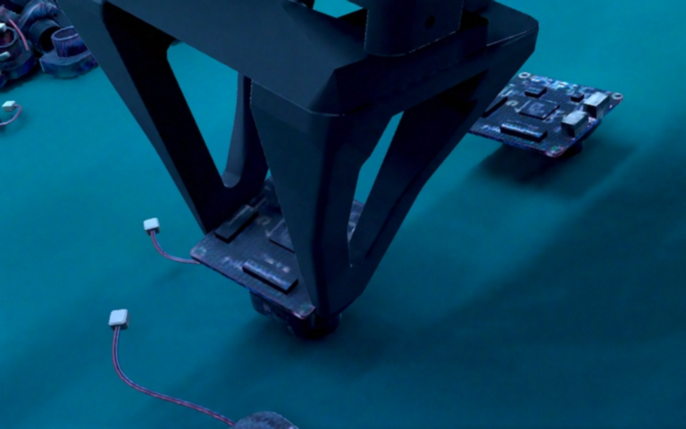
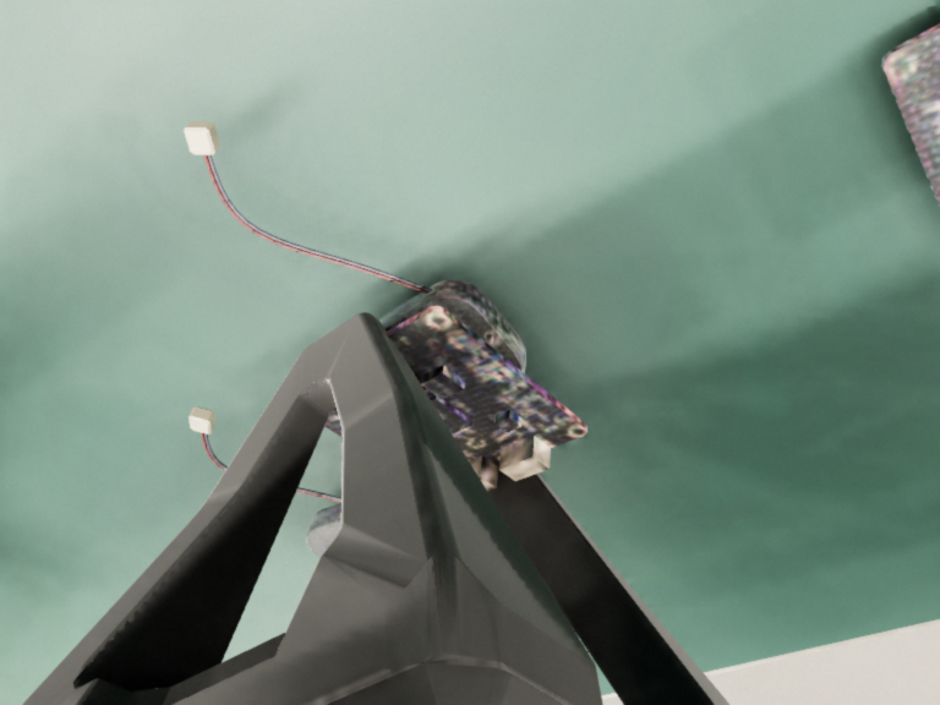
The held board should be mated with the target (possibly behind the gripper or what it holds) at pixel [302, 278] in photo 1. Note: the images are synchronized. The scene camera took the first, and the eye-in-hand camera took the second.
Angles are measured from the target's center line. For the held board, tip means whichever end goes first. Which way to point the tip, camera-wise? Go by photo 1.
Toward the camera.

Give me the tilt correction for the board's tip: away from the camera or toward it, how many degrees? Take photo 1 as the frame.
Toward the camera, 13°

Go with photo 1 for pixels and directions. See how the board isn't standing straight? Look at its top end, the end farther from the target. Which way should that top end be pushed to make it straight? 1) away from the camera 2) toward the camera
1

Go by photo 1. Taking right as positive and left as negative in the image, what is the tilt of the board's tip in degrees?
-2°

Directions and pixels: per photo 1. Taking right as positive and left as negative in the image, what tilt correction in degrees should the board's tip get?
2°
